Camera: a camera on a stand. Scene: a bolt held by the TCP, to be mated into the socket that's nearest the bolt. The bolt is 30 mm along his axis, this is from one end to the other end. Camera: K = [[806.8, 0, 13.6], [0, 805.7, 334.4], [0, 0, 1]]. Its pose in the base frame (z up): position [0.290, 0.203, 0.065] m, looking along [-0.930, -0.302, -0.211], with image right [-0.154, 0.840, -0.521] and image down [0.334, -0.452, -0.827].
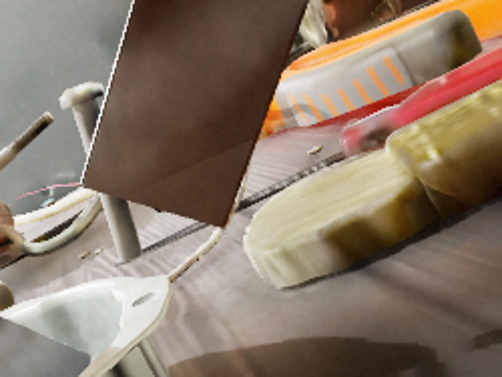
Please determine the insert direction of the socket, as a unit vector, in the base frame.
[0.00, 0.00, -1.00]
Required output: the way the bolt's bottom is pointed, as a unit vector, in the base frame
[0.00, -0.22, -0.98]
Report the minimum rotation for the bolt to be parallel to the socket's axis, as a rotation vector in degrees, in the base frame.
[12, 0, 0]
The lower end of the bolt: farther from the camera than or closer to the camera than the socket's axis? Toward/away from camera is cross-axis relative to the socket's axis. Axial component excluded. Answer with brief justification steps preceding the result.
Bottom at [132, 258], socket at [143, 299]
Gap along the axis ≈ 6.8 mm
Pushed straight in, it lands at [151, 291]
Its miss has a component of 3.5 px farther from the camera
Scale that way ≈ 1.46 px/mm
Offset = 3.5 / 1.46 = 2.4 mm
Answer: Farther
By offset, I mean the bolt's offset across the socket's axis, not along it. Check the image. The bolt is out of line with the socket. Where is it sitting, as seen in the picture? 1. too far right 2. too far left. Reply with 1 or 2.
1
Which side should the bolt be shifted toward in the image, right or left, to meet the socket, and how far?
Left, 1.9 mm
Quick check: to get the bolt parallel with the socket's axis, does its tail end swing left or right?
Left
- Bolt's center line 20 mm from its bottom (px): [97, 146]
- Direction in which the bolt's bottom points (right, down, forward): [0.33, 0.91, 0.27]
